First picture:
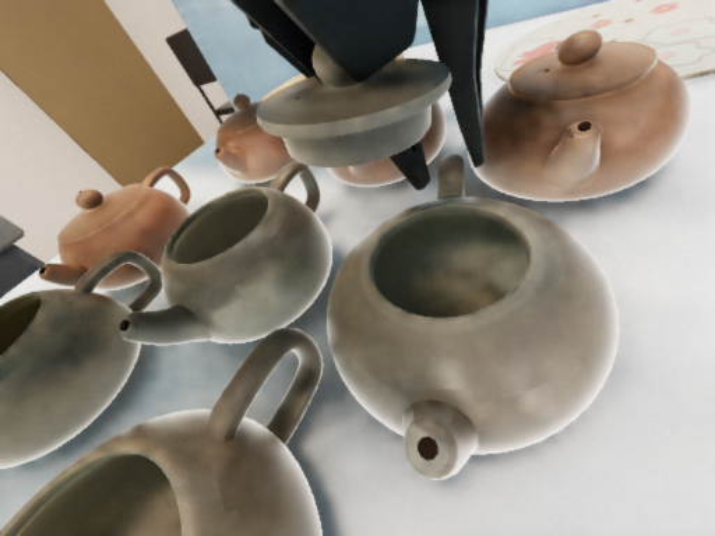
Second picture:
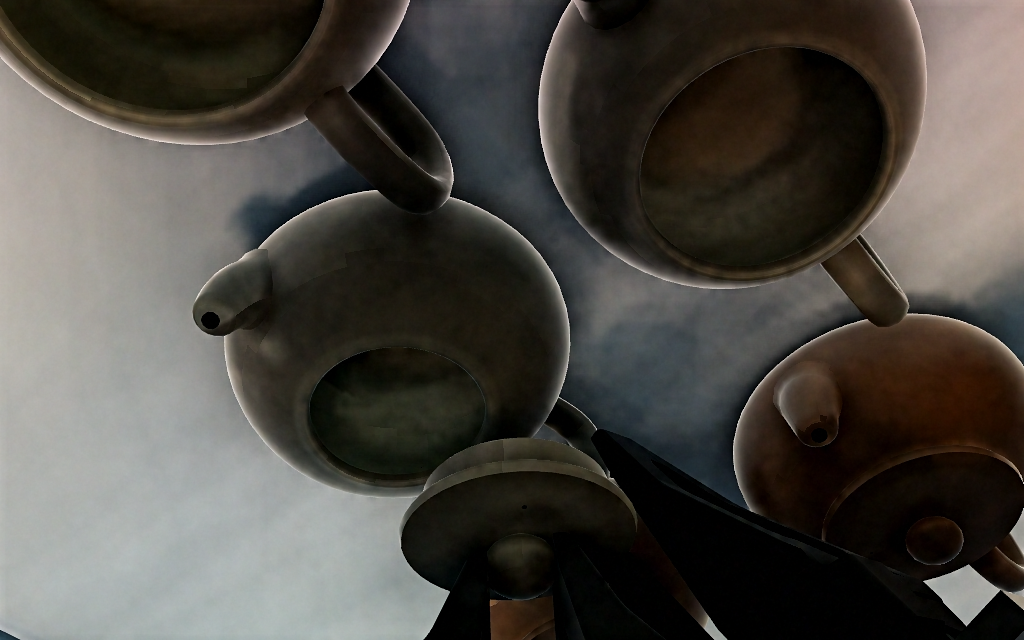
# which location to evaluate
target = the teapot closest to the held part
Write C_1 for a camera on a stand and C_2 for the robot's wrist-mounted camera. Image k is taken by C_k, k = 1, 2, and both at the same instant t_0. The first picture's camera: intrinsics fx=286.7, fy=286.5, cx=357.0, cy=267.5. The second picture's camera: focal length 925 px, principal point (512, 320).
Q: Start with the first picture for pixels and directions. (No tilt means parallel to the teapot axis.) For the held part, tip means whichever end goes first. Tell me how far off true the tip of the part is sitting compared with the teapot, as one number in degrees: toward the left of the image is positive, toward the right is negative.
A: 7.3°
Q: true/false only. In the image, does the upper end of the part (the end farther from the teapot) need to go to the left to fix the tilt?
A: true
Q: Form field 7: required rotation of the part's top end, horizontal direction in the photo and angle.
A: Left, 7.3°
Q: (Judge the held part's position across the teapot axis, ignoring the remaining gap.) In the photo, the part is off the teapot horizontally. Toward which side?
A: The left side
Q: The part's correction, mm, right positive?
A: 14 mm
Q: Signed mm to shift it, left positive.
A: -14 mm
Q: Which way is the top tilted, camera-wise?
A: Away from the camera.
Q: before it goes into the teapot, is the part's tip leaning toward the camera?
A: yes
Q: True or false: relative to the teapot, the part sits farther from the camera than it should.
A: True
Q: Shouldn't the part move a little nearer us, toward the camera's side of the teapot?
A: Yes
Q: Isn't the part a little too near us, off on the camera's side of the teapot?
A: No
